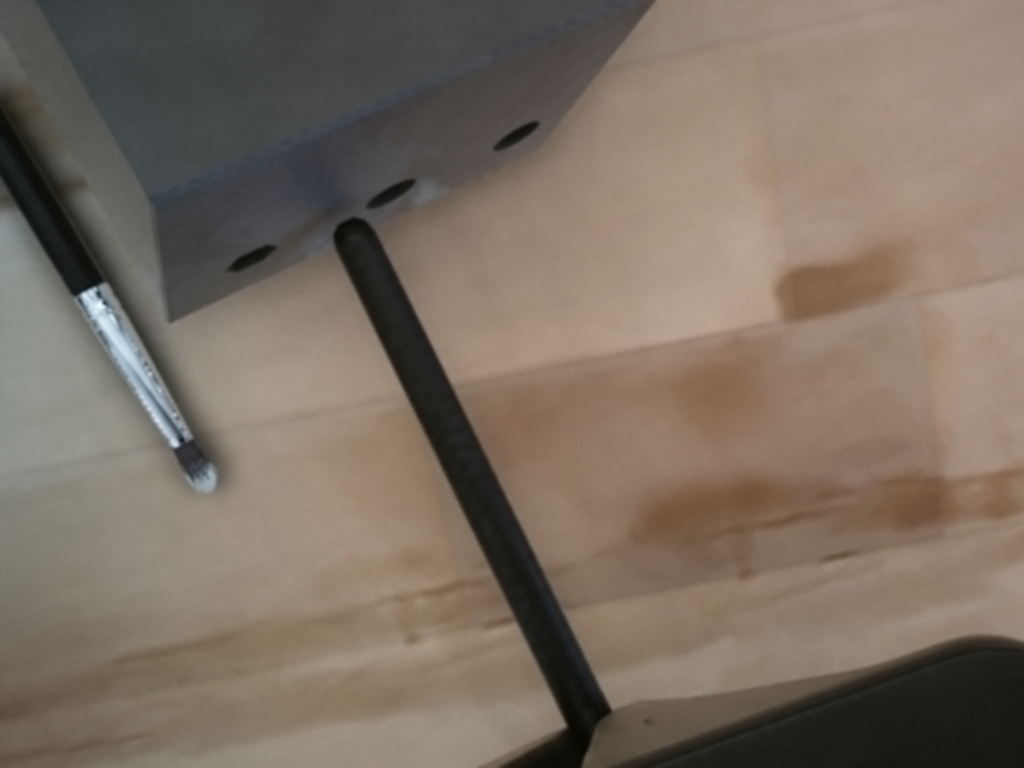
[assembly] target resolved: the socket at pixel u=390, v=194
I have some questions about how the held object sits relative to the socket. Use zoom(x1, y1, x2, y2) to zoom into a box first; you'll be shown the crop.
zoom(240, 70, 590, 420)
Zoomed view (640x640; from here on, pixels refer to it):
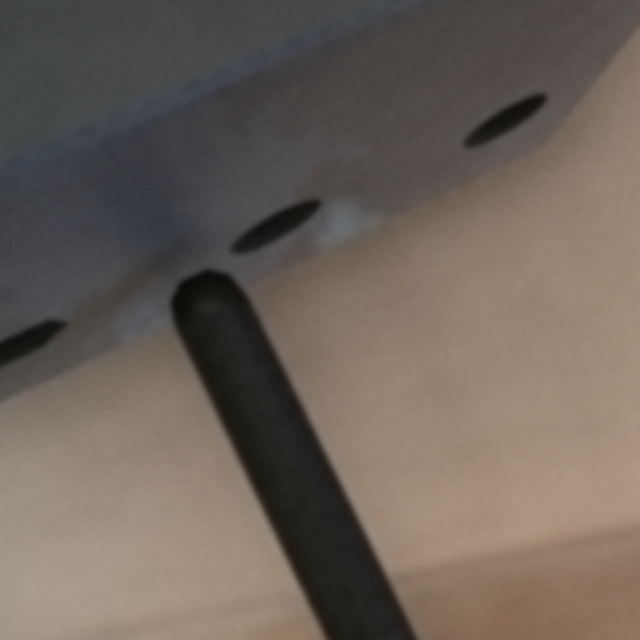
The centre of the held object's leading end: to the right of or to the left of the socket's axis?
Left
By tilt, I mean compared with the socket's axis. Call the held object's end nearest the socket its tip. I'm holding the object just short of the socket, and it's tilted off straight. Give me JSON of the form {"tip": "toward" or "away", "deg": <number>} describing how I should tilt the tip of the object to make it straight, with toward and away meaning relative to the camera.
{"tip": "away", "deg": 14.7}
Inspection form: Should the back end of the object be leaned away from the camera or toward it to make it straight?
The back end should be leaned 14.7° toward the camera.
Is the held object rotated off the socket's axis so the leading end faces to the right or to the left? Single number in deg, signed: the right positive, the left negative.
3.9
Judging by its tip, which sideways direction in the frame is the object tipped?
Right
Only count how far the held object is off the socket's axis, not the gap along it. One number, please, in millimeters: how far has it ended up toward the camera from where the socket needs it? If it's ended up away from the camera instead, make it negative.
+6 mm
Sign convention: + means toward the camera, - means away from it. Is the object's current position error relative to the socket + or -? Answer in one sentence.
The error is +.
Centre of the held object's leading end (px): (193, 275)
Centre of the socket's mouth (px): (276, 227)
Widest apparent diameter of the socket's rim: 104 px
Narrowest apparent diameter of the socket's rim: 25 px
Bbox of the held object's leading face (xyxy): [160, 259, 226, 290]
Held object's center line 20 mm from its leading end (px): (339, 570)
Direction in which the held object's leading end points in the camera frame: [-0.41, -0.88, -0.24]
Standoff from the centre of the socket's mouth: 2 mm
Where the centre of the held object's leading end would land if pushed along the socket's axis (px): (179, 251)
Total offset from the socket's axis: 9 mm
